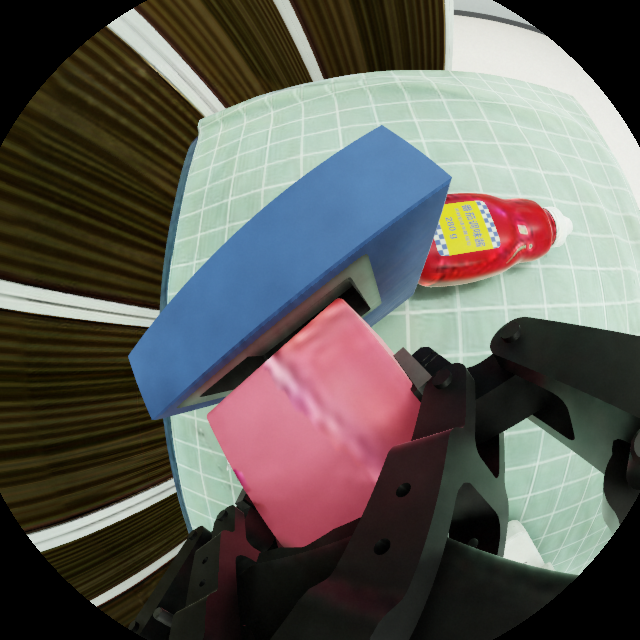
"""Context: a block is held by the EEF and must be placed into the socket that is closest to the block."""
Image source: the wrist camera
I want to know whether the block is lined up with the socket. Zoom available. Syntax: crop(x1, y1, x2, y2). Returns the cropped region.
crop(110, 190, 450, 530)
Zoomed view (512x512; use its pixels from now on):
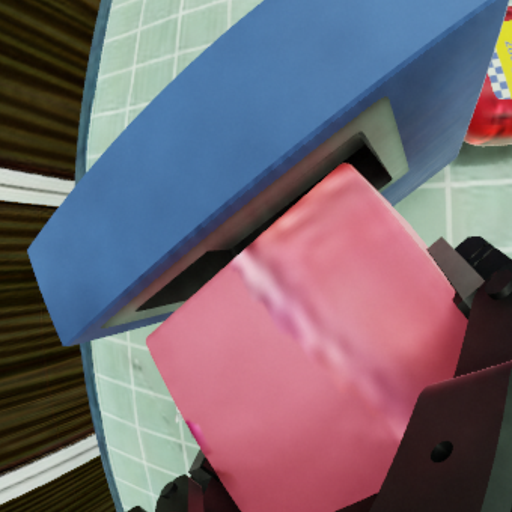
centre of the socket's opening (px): (286, 235)
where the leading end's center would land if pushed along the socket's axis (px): (275, 244)
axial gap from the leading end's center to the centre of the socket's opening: 9.9 mm
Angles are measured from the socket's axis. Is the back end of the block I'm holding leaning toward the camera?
Yes.
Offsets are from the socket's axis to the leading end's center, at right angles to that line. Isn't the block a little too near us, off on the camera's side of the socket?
No
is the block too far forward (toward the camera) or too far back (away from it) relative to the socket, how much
too far back, 3.7 mm
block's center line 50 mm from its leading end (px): (388, 406)
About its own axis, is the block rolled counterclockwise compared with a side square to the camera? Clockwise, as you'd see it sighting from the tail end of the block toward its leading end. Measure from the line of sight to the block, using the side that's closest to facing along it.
yes
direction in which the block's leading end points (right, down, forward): [-0.55, -0.72, 0.42]
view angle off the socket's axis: 78°
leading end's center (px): (293, 271)
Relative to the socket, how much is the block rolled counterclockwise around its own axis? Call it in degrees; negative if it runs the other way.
0
